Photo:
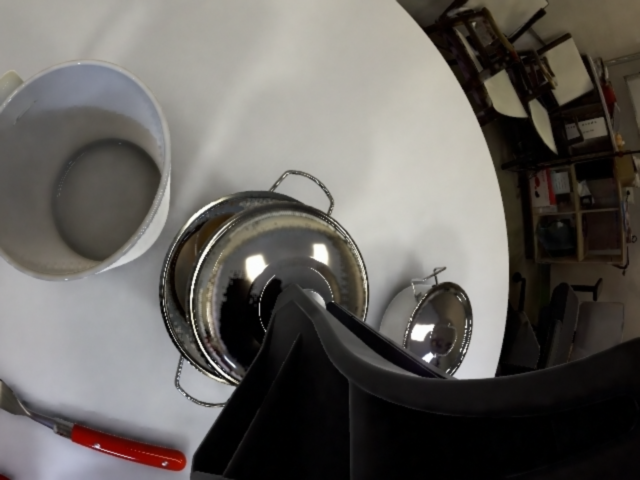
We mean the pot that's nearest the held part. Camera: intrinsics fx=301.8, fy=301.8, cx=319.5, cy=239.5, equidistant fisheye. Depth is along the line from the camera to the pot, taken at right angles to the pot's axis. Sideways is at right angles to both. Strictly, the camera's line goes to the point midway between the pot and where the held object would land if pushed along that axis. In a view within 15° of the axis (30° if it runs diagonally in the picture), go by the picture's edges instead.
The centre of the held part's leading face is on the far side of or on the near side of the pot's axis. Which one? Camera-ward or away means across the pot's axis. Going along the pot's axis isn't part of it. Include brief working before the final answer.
Leading end at (287, 302), pot at (263, 293)
Gap along the axis ≈ 2.8 mm
Pushed straight on, it lands at (285, 301)
Its miss has a component of 23.6 px to the far side
Scale that way ≈ 1.95 px/mm
Offset = 23.6 / 1.95 = 12.1 mm
Answer: Far side
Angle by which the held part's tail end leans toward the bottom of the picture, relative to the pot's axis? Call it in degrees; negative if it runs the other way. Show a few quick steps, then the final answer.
Leading end at (287, 302)
10 mm back along its center line: (296, 306)
If it were straight, that would be at (296, 306)
The difference has a component of 0.0 px toward the bottom of the picture
At about 2.23 px/mm, that's 0.0 / 2.23 = 0.0 mm
Its tail end leans asin(0.0 / 10) = 0° that way
Answer: 0
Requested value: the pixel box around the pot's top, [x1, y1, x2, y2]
[160, 191, 348, 387]
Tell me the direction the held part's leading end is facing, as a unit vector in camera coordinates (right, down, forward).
[-0.48, 0.02, 0.88]
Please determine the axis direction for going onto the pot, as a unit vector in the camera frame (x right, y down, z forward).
[-0.48, 0.02, 0.88]
